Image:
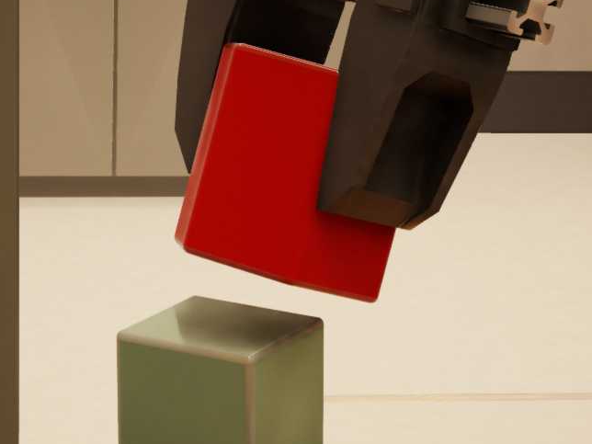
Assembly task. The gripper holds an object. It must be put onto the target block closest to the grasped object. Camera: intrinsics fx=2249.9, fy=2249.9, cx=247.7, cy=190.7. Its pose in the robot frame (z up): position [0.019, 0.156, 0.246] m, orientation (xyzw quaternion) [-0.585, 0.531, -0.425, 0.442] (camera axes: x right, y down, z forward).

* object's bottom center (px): (271, 272)
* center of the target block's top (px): (221, 322)
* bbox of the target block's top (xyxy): [113, 290, 327, 357]
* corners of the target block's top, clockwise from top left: (113, 328), (193, 290), (327, 316), (252, 357)
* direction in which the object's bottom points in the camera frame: [-0.27, 0.96, 0.03]
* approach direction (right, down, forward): [-0.03, 0.97, 0.25]
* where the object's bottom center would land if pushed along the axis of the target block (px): (270, 325)
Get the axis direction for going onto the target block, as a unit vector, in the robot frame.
[0.00, 0.00, -1.00]
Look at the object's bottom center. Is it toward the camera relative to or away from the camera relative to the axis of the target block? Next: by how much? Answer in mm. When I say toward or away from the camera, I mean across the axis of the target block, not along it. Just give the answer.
0.8 mm toward
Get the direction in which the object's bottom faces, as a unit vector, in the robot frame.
[-0.22, 0.23, -0.95]
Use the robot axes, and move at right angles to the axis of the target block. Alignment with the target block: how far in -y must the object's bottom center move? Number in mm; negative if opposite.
-9.2
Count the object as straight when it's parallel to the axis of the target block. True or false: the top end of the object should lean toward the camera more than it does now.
True
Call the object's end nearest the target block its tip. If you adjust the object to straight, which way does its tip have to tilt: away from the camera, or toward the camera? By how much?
Away from the camera, 12 degrees
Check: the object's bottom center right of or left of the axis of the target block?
right
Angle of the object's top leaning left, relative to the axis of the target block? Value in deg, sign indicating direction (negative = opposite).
-14
